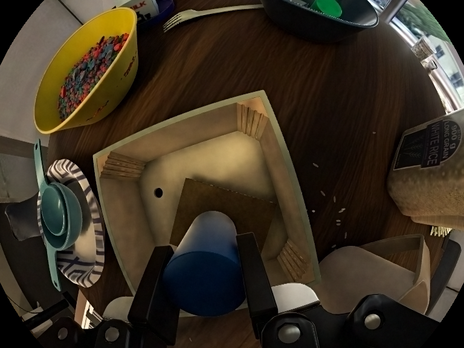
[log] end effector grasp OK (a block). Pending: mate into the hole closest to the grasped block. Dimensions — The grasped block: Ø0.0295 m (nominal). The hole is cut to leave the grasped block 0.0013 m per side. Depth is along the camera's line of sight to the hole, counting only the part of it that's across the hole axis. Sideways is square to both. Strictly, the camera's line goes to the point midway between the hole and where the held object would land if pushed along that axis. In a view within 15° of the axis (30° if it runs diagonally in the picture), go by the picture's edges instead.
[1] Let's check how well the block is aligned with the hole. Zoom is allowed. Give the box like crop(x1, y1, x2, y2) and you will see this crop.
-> crop(150, 160, 300, 310)
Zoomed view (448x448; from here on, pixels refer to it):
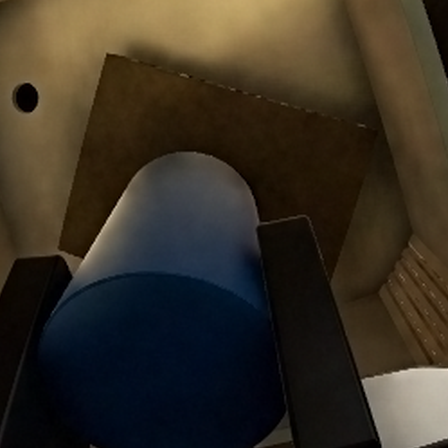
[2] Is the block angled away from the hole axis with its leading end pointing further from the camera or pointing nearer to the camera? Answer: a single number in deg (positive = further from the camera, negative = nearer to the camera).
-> -2
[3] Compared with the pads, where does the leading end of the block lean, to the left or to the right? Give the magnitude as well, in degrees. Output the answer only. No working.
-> Left, 1°
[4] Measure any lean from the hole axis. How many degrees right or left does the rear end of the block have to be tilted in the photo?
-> 7° left.
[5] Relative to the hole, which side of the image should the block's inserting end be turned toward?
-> Right
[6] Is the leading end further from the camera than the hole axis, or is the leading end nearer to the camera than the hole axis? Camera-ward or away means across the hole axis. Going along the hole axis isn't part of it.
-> Nearer
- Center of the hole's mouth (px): (199, 216)
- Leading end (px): (188, 217)
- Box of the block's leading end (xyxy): [121, 151, 256, 277]
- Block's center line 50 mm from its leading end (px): (169, 342)
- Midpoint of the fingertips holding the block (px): (174, 291)
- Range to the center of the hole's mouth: 14.2 cm
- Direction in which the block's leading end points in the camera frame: [-0.05, -0.01, 1.00]
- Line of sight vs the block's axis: 20°
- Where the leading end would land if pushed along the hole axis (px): (202, 193)
